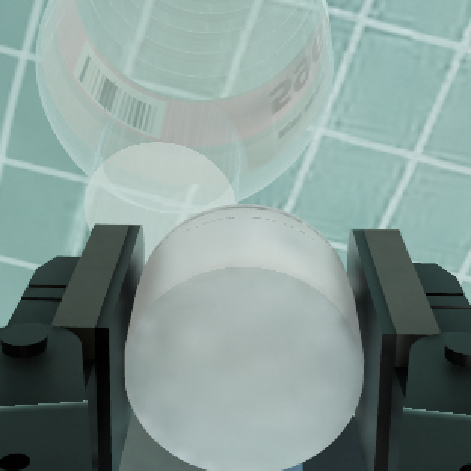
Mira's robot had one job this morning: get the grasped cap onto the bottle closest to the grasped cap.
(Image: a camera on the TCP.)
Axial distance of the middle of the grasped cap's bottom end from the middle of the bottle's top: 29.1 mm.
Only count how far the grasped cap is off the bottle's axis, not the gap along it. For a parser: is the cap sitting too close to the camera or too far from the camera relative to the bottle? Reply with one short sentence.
It is too close to the camera.
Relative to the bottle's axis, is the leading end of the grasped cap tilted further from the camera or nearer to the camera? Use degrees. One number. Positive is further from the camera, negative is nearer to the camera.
9.7
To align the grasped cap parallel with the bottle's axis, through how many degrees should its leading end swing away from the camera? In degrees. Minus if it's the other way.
-9.7
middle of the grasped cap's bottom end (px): [244, 302]
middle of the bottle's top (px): [160, 210]
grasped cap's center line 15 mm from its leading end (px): [243, 353]
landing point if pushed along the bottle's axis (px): [247, 200]
